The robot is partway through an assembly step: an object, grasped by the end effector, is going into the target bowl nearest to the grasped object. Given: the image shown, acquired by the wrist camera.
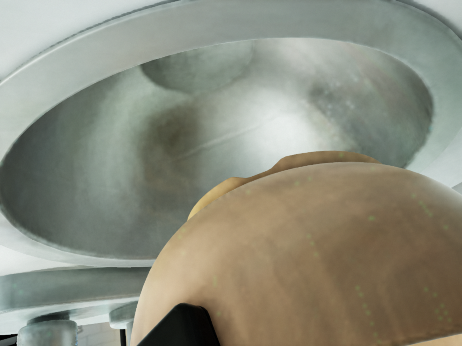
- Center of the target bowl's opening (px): (227, 190)
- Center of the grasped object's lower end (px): (288, 213)
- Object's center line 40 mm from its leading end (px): (323, 325)
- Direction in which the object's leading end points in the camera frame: [-0.19, -0.81, 0.55]
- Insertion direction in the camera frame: [-0.20, -0.87, 0.45]
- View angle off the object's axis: 64°
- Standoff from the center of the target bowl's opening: 11 mm
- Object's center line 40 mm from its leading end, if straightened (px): (322, 327)
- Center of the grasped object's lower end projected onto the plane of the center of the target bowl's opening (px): (280, 187)
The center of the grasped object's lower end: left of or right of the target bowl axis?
Right
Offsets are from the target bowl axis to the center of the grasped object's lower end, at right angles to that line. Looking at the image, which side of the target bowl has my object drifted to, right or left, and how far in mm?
Right, 19 mm
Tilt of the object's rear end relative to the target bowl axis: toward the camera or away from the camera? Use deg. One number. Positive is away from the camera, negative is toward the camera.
-7
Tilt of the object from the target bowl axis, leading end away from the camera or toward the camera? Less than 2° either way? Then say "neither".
Away
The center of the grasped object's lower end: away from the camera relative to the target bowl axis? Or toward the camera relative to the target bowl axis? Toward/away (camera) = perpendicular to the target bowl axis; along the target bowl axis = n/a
Away
